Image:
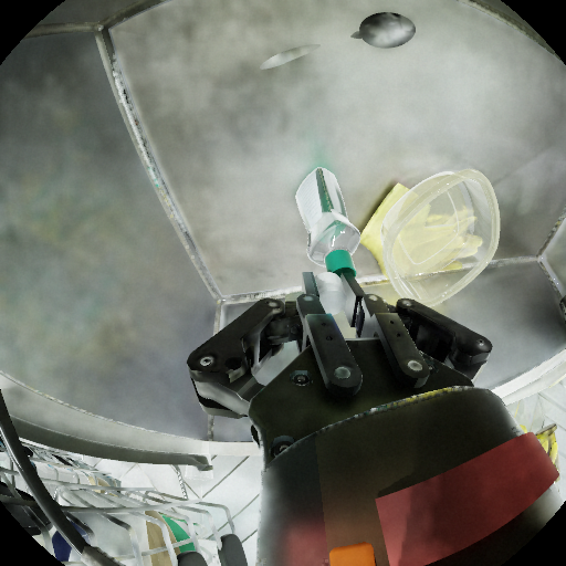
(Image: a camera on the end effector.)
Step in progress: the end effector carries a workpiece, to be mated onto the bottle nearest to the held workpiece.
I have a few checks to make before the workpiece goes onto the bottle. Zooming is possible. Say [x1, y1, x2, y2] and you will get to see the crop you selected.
[270, 220, 390, 340]
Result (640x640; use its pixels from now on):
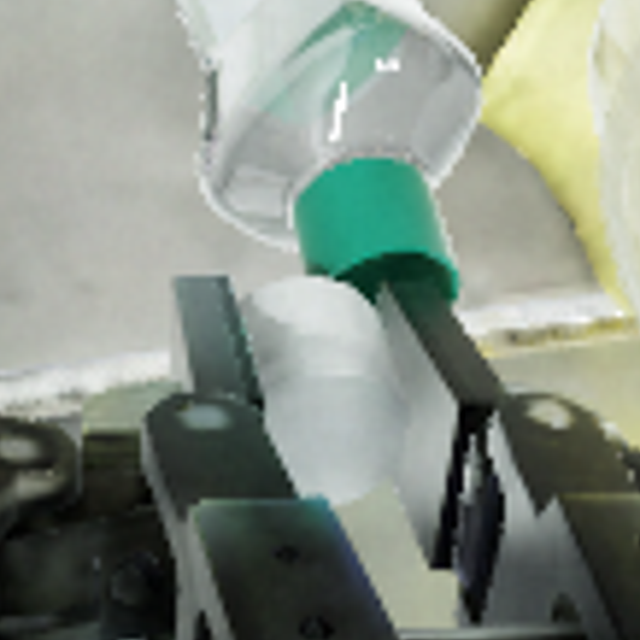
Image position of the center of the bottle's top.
[387, 297]
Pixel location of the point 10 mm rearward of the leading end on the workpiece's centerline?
[309, 398]
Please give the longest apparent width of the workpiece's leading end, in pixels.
175 px
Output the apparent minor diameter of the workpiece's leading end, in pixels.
133 px
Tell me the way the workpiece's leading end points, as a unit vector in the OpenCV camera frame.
[-0.03, -0.63, 0.78]
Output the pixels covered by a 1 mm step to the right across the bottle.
7.5
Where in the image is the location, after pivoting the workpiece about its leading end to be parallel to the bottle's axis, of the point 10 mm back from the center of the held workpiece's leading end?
[309, 410]
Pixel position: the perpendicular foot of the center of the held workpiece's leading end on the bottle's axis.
[395, 326]
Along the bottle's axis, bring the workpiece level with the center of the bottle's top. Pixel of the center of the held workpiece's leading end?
[290, 318]
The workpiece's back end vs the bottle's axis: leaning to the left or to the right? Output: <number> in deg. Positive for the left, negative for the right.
-2
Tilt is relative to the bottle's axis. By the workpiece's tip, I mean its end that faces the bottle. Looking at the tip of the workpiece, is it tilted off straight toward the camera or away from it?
Away
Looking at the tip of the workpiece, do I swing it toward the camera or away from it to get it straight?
Toward
